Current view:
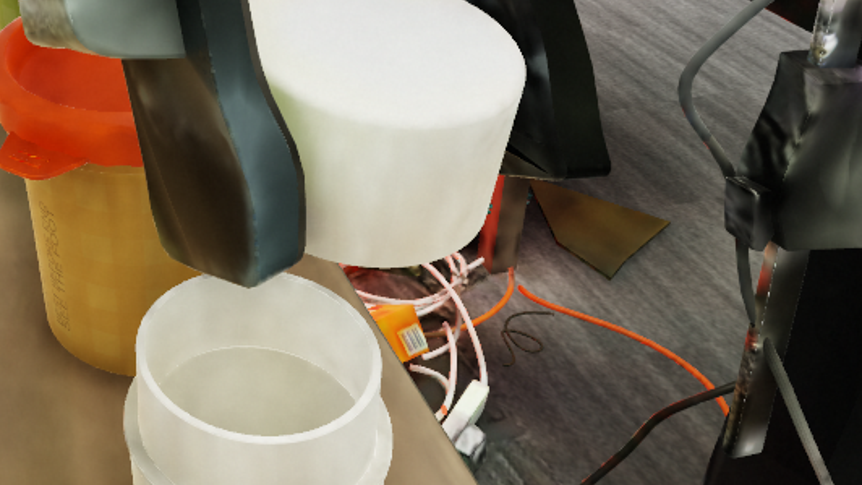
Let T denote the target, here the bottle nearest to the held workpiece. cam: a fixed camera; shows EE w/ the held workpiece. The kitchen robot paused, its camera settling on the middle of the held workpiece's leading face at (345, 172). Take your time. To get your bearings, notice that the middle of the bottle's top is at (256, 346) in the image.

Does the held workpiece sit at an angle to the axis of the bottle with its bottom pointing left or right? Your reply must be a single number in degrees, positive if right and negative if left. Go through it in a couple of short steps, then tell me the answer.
Bottom at (345, 172)
20 mm back along its center line: (376, 33)
If it were straight, that would be at (353, 26)
The difference has a component of 22.7 px right
At about 9.23 px/mm, that's 22.7 / 9.23 = 2.5 mm
Its back end leans asin(2.5 / 20) = 7° that way, so its bottom points left
Answer: -7
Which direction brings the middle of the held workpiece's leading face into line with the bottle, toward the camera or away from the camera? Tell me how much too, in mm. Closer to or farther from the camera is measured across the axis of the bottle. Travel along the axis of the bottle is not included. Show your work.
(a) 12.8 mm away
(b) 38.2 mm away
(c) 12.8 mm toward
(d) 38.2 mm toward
Bottom at (345, 172), bottle at (256, 346)
Gap along the axis ≈ 17.7 mm
Pushed straight on, it lands at (339, 284)
Its miss has a component of 69.2 px away from the camera
Scale that way ≈ 5.41 px/mm
Offset = 69.2 / 5.41 = 12.8 mm
Answer: c
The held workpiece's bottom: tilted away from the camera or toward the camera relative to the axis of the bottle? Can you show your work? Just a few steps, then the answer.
Bottom at (345, 172)
20 mm back along its center line: (376, 33)
If it were straight, that would be at (353, 26)
The difference has a component of 5.0 px toward the camera
At about 4.05 px/mm, that's 5.0 / 4.05 = 1.2 mm
Its back end leans asin(1.2 / 20) = 3° that way, so its bottom points away from the camera
Answer: Away
